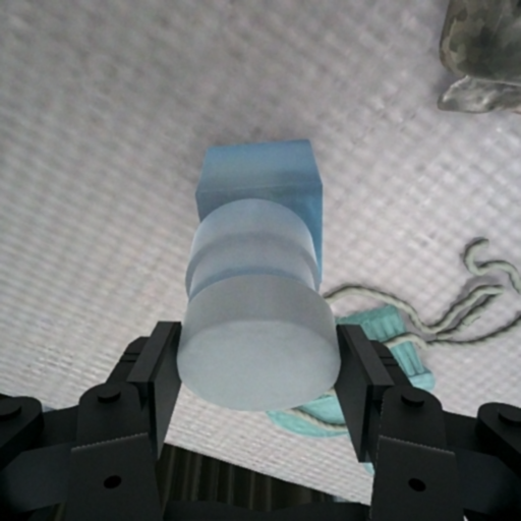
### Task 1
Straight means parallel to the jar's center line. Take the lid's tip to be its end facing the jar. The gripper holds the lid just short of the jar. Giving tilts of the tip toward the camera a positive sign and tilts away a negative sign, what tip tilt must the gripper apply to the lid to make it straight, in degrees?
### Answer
-7°

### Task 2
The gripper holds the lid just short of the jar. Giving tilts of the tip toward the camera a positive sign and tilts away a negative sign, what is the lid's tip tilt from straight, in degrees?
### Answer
+7°

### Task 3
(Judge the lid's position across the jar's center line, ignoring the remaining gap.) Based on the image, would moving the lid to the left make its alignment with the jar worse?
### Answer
No

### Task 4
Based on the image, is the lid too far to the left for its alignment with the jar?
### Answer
No

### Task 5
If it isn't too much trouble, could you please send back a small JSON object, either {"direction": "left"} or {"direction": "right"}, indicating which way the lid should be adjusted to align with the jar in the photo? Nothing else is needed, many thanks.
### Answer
{"direction": "left"}

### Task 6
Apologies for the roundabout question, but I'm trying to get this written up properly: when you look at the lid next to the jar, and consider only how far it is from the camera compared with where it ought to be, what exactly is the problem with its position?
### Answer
It's too far from the camera
